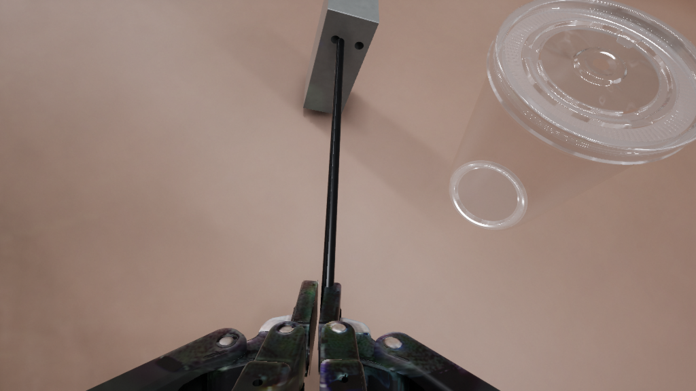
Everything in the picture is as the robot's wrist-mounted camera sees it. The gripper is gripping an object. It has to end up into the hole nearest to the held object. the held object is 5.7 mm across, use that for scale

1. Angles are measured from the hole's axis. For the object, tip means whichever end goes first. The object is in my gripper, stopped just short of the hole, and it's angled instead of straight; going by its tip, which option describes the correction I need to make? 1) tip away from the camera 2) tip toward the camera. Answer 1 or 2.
2
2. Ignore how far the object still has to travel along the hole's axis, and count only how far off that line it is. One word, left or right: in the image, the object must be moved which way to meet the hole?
left
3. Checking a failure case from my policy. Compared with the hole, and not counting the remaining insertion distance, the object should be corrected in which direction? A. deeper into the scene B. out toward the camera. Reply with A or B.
A
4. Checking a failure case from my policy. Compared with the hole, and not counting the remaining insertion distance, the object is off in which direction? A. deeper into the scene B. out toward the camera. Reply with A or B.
B
